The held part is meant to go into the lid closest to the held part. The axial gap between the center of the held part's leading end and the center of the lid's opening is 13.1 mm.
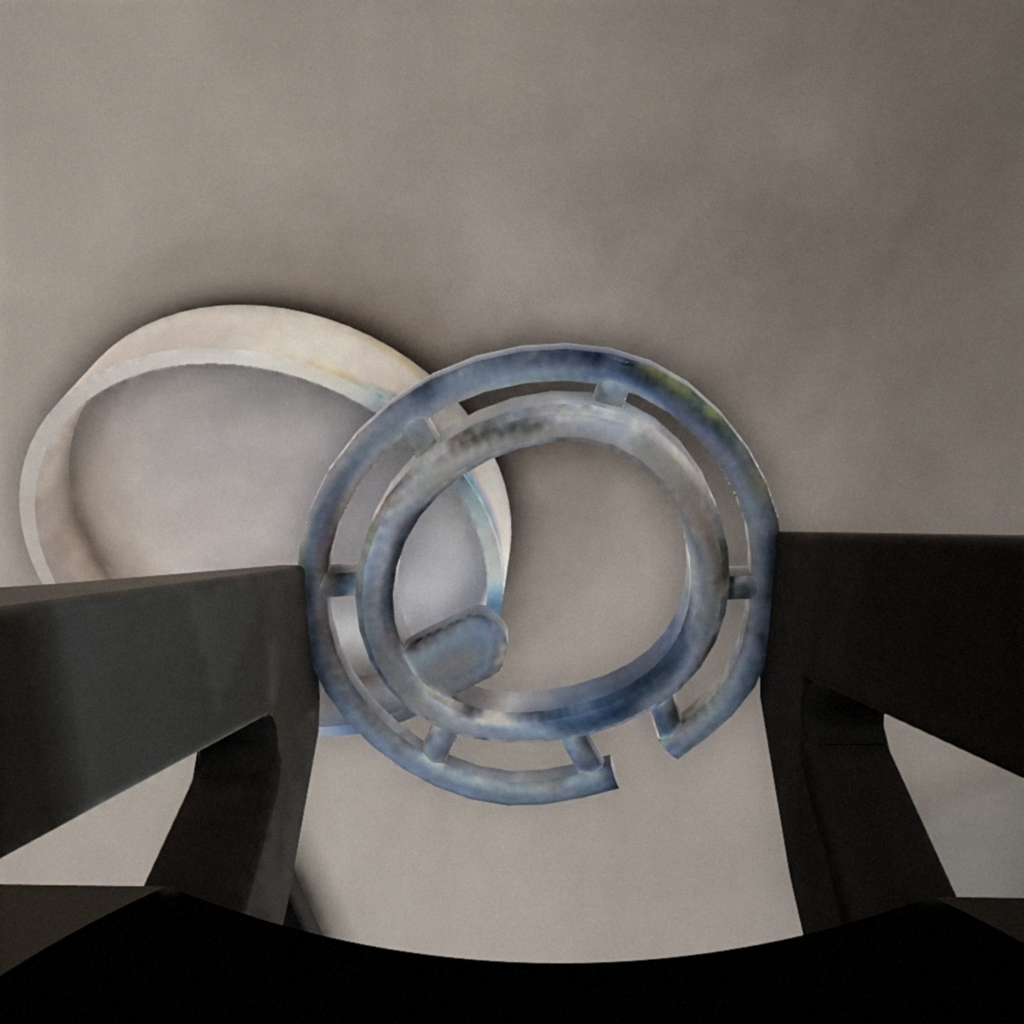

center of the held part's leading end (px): (546, 584)
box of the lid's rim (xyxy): [36, 362, 487, 725]
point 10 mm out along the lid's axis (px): (227, 634)
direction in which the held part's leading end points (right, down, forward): [0.03, -0.38, 0.92]
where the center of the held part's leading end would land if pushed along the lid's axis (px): (561, 491)
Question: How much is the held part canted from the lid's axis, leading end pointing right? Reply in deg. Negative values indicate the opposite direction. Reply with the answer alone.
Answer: -0.7
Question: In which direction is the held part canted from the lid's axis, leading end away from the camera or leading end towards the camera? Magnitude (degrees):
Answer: 14.9° away
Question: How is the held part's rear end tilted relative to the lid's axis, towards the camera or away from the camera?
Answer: towards
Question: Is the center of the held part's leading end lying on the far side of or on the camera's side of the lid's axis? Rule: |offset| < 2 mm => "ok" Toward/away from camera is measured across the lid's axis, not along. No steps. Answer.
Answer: camera's side
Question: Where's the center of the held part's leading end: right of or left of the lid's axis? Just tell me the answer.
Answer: right
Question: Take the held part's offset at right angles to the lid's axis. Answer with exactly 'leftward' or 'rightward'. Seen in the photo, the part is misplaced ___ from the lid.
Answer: rightward
